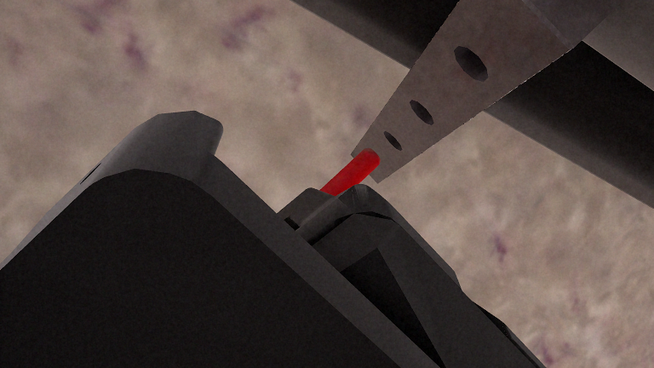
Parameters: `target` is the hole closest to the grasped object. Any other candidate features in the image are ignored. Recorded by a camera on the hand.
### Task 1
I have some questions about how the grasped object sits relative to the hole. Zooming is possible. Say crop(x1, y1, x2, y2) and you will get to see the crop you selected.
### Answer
crop(290, 80, 440, 230)
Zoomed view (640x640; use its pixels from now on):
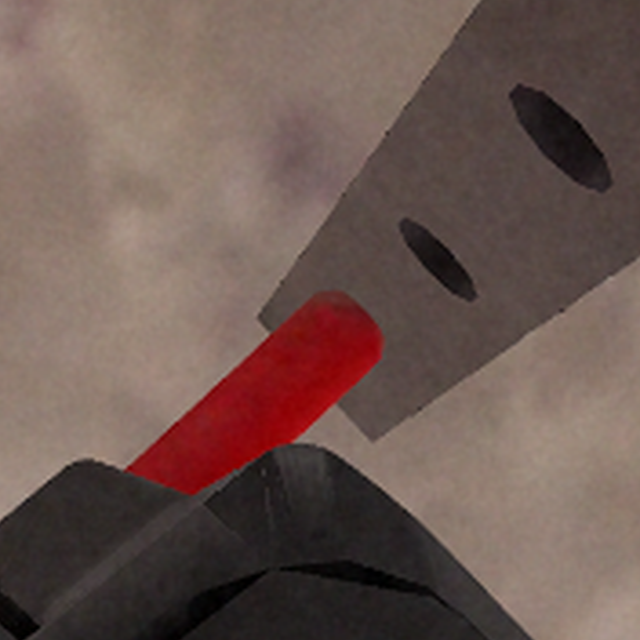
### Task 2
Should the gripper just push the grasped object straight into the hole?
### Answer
Not yet. Move the grasped object 0.0021 m towards the camera. Then slide it straight in.
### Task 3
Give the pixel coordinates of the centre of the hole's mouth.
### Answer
(560, 138)
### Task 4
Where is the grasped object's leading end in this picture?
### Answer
(364, 311)
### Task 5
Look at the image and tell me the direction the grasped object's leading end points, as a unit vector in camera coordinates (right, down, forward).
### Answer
[0.73, -0.67, 0.15]
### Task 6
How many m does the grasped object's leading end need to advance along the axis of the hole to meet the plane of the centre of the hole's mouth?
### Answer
0.0167 m
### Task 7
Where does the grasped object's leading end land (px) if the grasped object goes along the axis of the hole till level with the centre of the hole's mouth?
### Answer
(548, 141)
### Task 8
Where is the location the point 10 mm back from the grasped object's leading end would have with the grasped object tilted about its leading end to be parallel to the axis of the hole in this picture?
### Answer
(252, 415)
